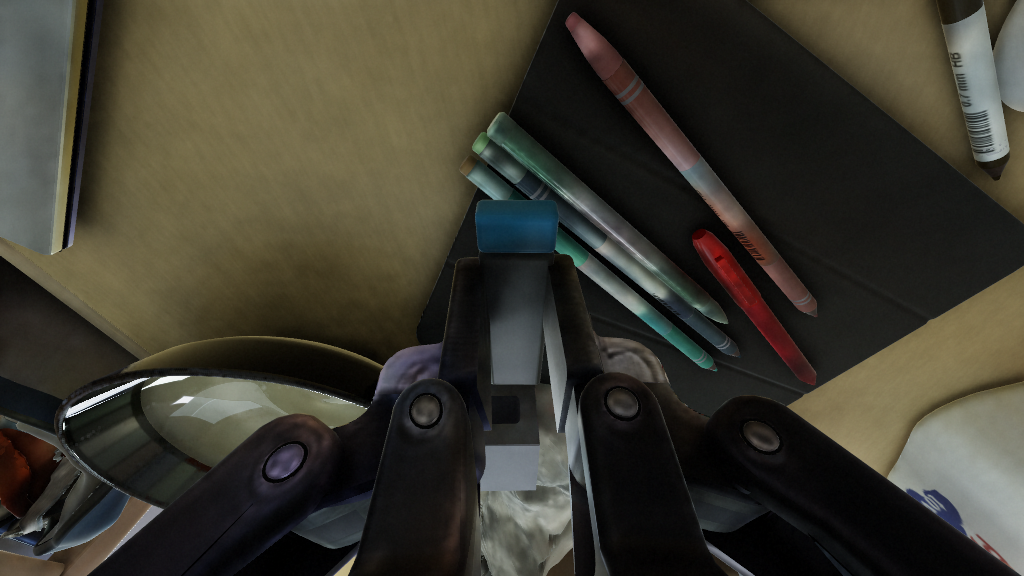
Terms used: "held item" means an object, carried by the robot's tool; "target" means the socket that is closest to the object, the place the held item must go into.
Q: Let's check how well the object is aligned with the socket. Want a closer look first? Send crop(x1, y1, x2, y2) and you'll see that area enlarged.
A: crop(360, 210, 620, 470)
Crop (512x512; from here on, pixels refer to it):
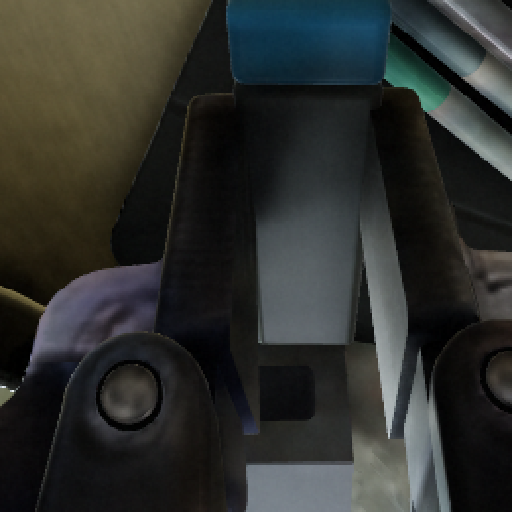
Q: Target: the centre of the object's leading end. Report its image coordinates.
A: x=304, y=330
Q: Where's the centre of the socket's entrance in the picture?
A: x=256, y=392
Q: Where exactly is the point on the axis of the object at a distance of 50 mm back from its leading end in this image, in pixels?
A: x=307, y=134
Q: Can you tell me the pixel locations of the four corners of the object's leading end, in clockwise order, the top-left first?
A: x=257, y=313, x=352, y=314, x=354, y=347, x=255, y=346
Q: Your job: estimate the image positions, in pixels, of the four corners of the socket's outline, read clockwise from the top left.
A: x=201, y=367, x=314, y=365, x=316, y=420, x=195, y=422
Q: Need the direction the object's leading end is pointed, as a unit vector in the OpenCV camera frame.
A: [0.00, 0.71, 0.71]
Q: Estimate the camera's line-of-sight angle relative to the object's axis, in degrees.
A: 30.3°
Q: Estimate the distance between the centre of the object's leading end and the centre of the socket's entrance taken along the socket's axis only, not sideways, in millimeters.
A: 18.4 mm
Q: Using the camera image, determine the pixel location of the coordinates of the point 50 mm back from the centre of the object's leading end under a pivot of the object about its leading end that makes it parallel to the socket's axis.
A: x=304, y=107
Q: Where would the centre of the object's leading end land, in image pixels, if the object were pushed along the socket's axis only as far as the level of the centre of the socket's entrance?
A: x=305, y=386
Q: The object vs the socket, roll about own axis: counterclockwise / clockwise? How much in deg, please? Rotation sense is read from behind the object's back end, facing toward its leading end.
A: Clockwise, 1.3°
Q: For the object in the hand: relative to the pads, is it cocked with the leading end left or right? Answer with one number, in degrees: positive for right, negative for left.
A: -1.2
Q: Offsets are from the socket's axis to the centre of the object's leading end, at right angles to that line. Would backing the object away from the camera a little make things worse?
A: Yes
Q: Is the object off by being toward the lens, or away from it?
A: Away from the lens, 0.8 mm.
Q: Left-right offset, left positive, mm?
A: -9.8 mm
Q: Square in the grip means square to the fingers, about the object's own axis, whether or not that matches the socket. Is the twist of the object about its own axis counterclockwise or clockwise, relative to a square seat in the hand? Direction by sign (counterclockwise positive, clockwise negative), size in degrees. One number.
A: -1.9
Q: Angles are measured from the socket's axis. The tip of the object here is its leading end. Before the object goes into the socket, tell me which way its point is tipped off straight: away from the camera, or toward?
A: Away
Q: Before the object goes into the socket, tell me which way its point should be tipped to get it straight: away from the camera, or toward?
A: Toward
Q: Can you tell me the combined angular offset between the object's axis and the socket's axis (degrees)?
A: 6.8°
